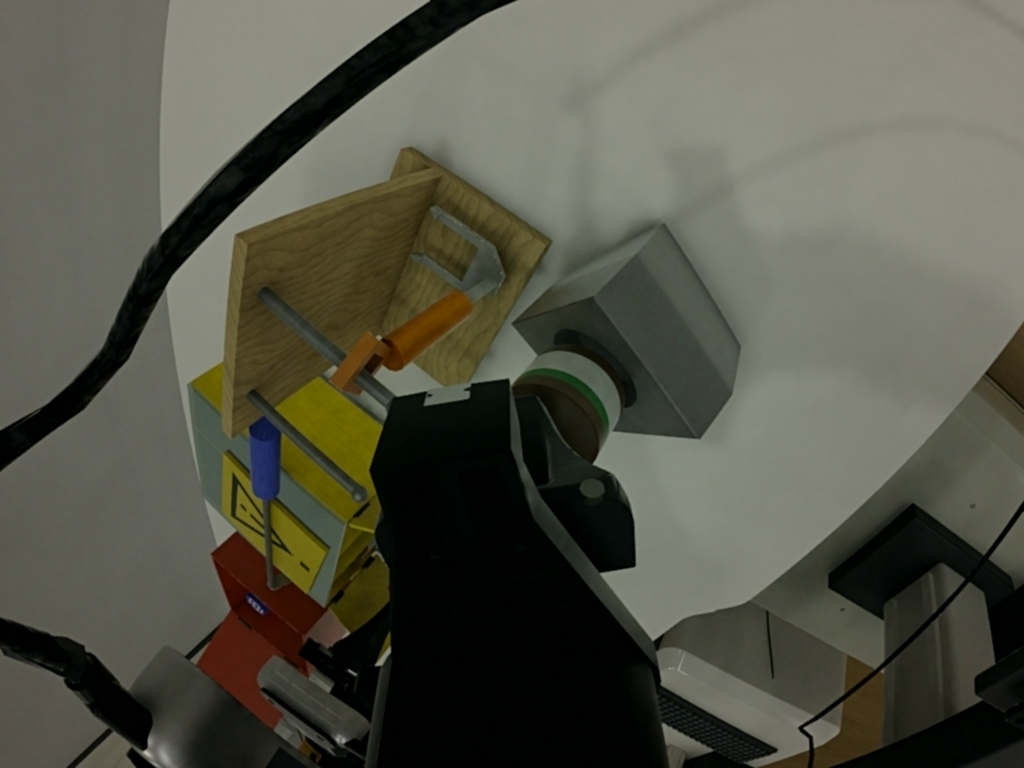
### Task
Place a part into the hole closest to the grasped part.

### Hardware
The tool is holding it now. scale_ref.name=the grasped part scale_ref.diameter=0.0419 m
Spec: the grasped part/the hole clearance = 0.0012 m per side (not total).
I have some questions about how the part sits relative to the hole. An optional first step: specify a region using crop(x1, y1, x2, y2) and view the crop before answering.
crop(510, 280, 670, 440)
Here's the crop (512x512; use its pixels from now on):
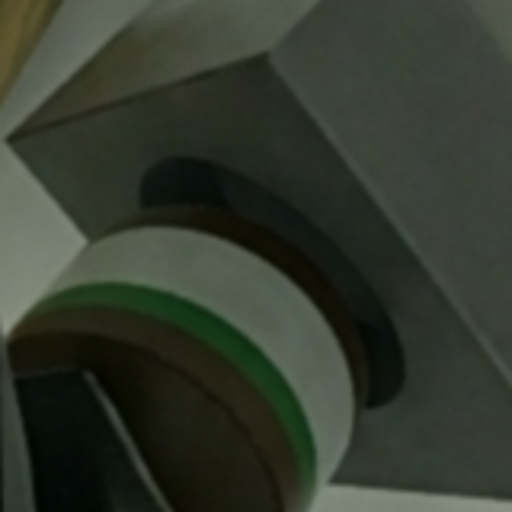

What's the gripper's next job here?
Swing the part's tail end 5° to the left and 28° further from the camera, pivoting on its leading end. Then guide it straight in.
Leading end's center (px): x=217, y=343
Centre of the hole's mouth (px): x=268, y=287
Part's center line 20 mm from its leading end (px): x=154, y=430
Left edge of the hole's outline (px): x=143, y=172
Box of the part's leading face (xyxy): [72, 200, 370, 474]
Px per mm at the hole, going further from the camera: 3.2
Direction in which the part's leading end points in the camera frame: [0.46, -0.52, 0.72]
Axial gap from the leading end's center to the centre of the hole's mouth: 10.9 mm
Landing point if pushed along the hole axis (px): x=269, y=286
